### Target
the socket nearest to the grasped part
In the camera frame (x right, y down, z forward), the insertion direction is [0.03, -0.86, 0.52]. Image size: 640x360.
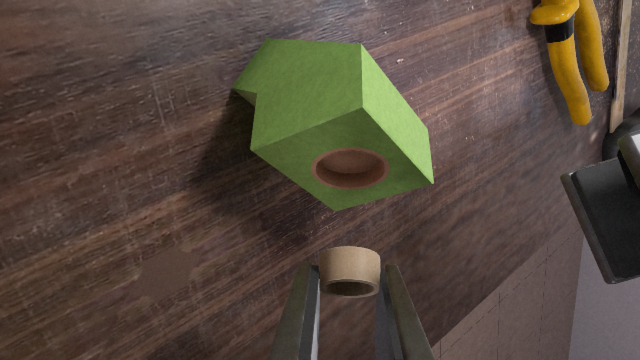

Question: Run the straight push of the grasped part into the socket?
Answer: Yes. It's lined up and straight, so slide it straight in.
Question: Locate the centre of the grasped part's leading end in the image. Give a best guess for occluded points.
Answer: [349, 257]
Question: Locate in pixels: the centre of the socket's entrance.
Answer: [350, 170]
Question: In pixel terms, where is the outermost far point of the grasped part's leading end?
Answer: [349, 267]
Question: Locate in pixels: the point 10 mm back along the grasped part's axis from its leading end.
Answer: [349, 286]
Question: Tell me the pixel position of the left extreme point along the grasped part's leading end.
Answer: [319, 256]
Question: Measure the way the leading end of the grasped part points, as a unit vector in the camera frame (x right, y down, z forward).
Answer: [0.04, -0.87, 0.49]
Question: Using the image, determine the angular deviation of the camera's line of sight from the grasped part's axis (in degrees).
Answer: 70
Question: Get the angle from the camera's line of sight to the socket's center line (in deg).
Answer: 58
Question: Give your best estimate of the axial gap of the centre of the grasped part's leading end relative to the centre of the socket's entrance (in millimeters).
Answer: 33.8
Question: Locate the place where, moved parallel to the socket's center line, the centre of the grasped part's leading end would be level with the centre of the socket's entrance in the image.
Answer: [348, 172]
